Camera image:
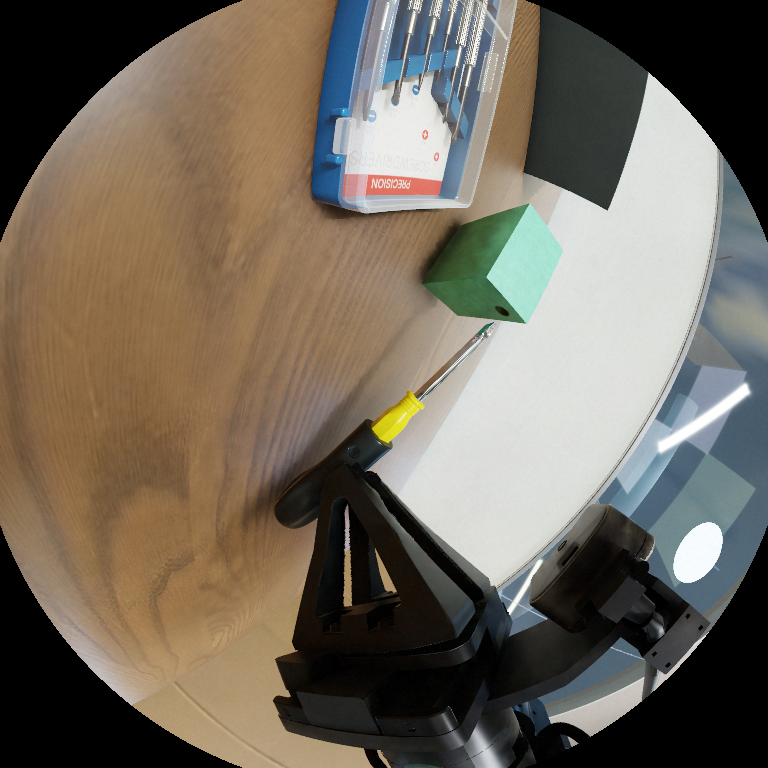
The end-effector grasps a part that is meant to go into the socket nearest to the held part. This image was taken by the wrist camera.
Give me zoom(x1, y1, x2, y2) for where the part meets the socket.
zoom(430, 290, 550, 410)
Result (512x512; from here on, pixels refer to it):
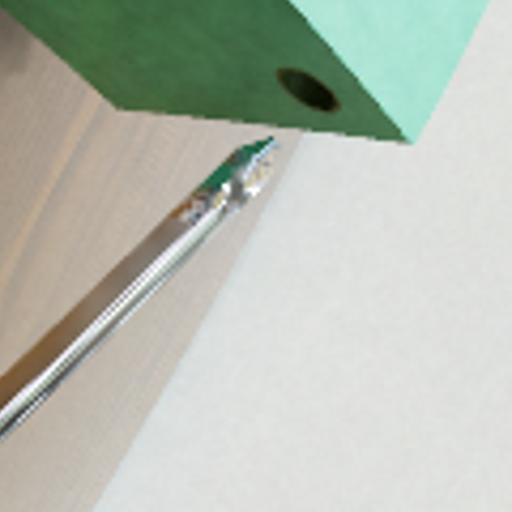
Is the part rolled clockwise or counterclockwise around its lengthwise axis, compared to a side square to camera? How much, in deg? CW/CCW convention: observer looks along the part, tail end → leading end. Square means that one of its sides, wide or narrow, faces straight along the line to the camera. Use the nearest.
Hard to tell from this view: somewhere between 64° clockwise and 22° clockwise. A closer look or another angle would help.
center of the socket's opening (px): (308, 90)
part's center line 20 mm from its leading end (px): (140, 274)
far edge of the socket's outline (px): (302, 101)
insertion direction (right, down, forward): [0.55, -0.84, -0.04]
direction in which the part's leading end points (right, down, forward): [0.71, -0.69, -0.16]
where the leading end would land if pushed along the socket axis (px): (306, 88)
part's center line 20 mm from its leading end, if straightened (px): (179, 302)
